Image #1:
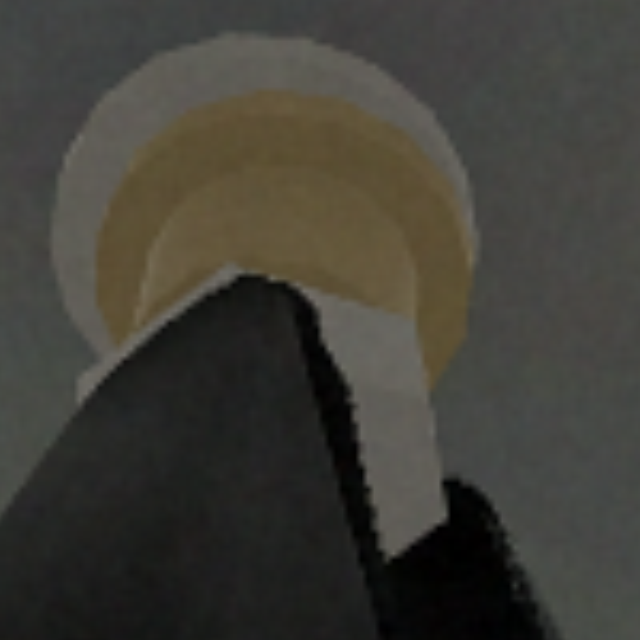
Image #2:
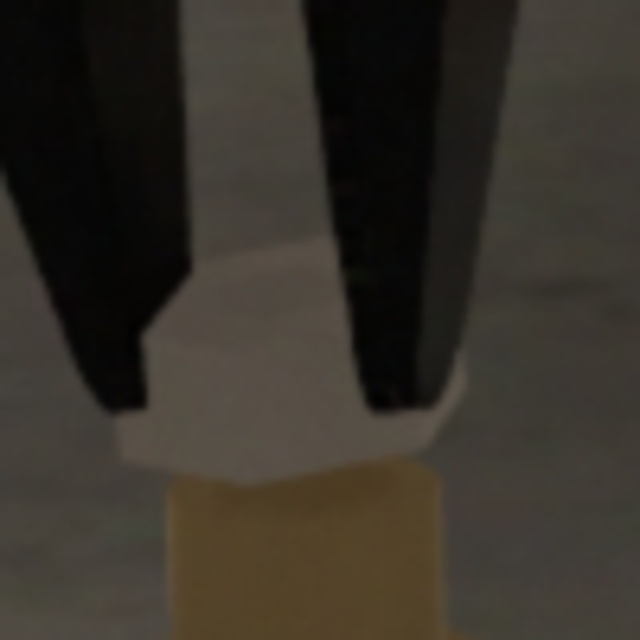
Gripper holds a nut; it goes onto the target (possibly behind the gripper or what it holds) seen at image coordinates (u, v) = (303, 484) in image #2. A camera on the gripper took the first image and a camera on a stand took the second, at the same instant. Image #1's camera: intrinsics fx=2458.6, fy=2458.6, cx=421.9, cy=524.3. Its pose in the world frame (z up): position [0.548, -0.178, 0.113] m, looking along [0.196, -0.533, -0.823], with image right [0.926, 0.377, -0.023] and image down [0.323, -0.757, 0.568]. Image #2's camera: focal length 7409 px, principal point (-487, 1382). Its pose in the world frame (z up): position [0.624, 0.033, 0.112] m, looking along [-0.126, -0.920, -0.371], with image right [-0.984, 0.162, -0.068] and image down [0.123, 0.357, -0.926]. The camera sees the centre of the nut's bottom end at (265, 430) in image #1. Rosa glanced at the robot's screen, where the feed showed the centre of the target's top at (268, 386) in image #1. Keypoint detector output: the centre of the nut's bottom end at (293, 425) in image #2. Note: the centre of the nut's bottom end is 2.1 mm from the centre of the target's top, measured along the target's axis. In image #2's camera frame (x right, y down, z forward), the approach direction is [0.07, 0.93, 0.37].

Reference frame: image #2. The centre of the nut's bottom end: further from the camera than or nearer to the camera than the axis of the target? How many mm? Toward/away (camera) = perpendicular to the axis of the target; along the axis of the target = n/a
further, 0.3 mm

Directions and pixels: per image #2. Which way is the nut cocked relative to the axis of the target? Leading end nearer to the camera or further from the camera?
further

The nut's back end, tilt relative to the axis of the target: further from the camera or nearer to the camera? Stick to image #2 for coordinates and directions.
nearer

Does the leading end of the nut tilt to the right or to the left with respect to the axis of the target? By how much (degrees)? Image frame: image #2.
right, 5°

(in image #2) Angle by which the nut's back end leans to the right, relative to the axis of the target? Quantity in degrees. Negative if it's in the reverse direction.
-5

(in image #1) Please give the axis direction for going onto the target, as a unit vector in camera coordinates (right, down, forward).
[0.02, -0.57, 0.82]

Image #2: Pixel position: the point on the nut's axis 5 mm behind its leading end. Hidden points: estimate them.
(278, 292)

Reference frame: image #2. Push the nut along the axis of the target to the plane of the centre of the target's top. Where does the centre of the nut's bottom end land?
(295, 482)

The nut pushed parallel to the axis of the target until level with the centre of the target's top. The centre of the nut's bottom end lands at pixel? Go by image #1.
(269, 396)

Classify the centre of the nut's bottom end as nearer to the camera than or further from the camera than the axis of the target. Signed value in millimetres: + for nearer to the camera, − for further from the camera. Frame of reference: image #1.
-0.4

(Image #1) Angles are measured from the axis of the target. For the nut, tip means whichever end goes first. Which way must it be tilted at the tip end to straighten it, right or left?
right

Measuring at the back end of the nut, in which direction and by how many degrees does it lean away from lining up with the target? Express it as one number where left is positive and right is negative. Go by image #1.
-6°
